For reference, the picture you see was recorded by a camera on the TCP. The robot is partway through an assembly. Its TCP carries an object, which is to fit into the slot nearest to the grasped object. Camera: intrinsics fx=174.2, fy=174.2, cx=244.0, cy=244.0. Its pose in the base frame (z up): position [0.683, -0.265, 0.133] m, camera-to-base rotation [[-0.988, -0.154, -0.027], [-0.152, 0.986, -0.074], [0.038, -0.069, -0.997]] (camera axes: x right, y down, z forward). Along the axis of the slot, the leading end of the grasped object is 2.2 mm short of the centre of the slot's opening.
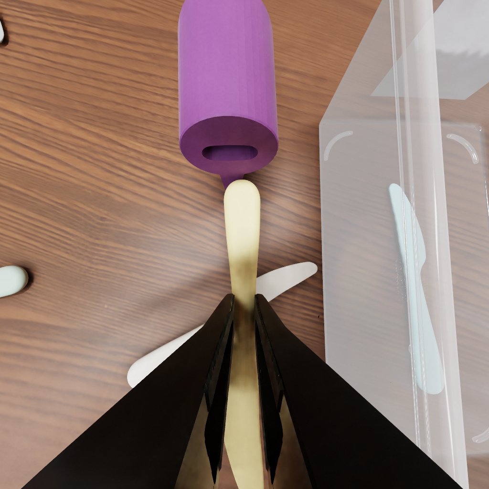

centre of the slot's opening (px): (230,153)
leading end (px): (241,180)
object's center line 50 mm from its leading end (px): (243,260)
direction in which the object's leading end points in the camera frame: [-0.03, -0.99, 0.12]
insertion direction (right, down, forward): [-0.04, -1.00, 0.07]
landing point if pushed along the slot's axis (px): (241,176)
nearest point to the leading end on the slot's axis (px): (230,157)

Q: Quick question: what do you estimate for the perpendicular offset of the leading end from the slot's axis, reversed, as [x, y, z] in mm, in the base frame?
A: [5.8, 1.1, 24.8]

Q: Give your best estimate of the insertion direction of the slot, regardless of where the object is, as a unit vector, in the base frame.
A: [0.19, -0.98, 0.00]

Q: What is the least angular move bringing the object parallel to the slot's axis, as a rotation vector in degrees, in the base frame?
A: [-3, -1, 1]

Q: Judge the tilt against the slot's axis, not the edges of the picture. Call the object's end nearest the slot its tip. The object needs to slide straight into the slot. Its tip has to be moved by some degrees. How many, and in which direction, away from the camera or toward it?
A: 3 degrees, toward the camera.

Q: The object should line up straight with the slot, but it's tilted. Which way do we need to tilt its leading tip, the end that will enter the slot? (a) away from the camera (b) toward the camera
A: b

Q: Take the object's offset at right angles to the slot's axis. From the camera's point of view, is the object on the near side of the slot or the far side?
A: The far side.

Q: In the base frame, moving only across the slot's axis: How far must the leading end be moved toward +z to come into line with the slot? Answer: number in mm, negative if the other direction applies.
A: 24.8

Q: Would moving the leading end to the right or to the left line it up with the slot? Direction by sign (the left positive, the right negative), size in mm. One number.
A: 5.7

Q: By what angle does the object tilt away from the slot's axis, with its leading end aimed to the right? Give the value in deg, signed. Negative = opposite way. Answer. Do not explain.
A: 1
